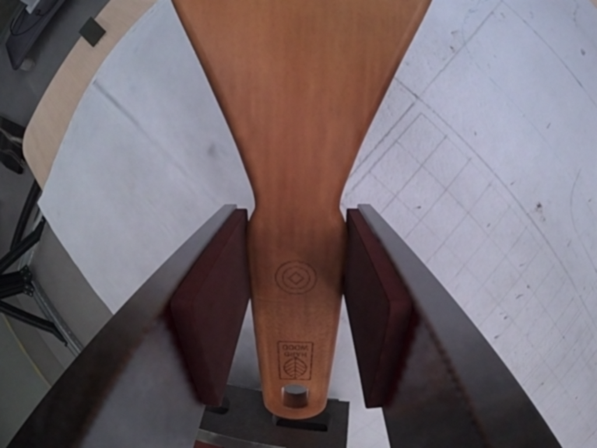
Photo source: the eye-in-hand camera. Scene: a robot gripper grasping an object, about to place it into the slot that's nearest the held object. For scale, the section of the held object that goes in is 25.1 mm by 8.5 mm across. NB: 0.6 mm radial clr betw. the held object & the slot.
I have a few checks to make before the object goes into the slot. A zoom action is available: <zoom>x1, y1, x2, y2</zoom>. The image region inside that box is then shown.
<zoom>150, 218, 380, 448</zoom>
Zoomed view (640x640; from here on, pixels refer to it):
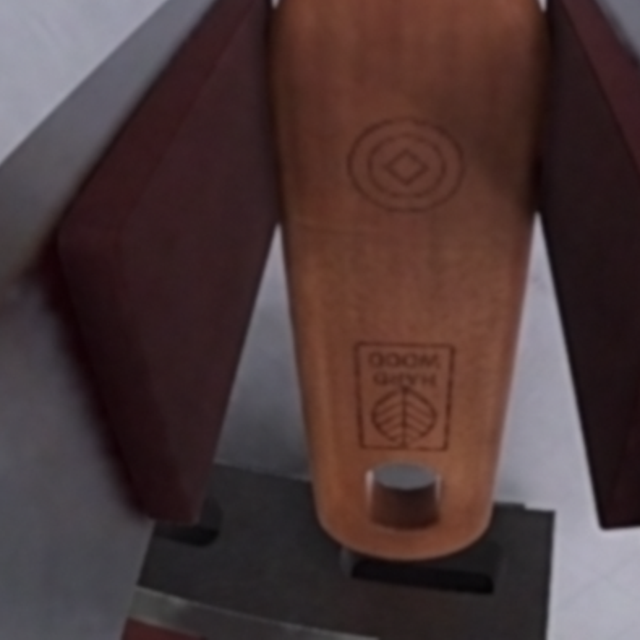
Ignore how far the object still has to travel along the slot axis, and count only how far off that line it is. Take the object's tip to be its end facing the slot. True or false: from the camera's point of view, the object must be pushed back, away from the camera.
False
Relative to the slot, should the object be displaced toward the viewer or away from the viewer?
Toward the viewer
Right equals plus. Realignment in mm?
3.3 mm
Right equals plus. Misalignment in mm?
-3.3 mm
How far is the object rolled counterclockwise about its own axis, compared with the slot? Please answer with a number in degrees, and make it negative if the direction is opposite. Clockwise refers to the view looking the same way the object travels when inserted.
6
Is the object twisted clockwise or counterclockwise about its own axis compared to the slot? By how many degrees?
6° counterclockwise
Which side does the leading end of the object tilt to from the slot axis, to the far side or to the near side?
Near side
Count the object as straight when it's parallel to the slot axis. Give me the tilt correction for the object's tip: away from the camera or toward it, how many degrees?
Away from the camera, 10°
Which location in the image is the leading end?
(403, 542)
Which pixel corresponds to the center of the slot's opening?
(423, 560)
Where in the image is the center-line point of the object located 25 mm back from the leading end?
(404, 460)
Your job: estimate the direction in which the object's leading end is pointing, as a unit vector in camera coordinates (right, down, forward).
[-0.01, 0.90, 0.43]
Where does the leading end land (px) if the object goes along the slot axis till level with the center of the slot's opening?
(403, 547)
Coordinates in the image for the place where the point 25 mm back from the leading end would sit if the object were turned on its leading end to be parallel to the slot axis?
(403, 488)
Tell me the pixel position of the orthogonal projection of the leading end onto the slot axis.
(424, 555)
